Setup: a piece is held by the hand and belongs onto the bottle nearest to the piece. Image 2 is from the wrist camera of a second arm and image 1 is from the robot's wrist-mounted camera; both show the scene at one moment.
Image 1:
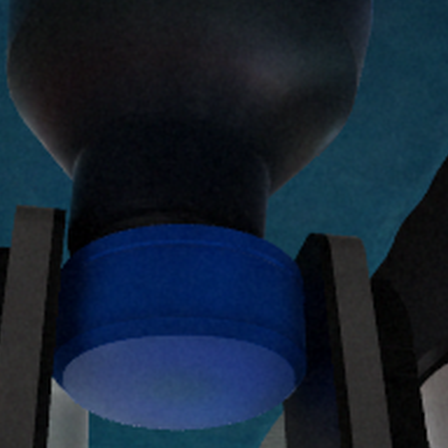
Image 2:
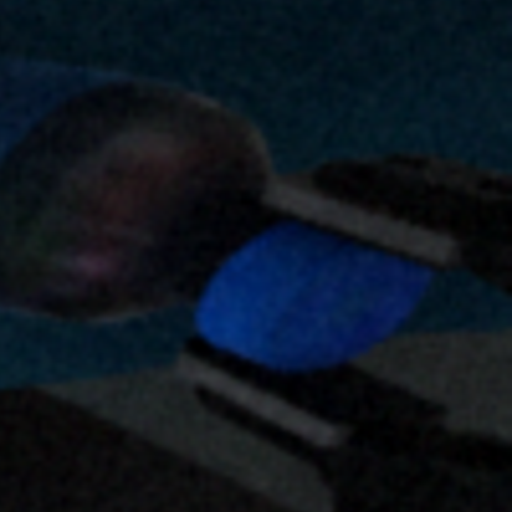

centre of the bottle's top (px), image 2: (278, 262)
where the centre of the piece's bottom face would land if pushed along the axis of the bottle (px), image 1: (181, 270)
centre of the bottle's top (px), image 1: (163, 262)

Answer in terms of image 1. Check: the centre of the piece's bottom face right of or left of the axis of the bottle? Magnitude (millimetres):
right, 2.7 mm

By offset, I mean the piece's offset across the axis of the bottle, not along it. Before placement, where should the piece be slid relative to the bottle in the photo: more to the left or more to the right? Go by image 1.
It should be slid more to the left.
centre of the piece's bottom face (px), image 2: (282, 280)

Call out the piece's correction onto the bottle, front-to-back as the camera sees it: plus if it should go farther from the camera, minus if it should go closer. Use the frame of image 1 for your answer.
-1.6 mm
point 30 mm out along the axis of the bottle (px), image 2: (433, 310)
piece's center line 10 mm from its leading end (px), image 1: (180, 354)

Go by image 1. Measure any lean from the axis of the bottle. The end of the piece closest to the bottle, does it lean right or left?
It leans left.
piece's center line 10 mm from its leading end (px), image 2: (329, 299)
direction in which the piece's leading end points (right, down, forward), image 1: [-0.02, -0.83, 0.56]
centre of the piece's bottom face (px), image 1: (179, 290)
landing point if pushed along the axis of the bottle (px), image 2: (267, 275)

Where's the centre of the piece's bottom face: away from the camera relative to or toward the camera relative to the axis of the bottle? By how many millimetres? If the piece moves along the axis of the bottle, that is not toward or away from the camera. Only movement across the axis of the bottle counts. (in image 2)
toward, 0.1 mm
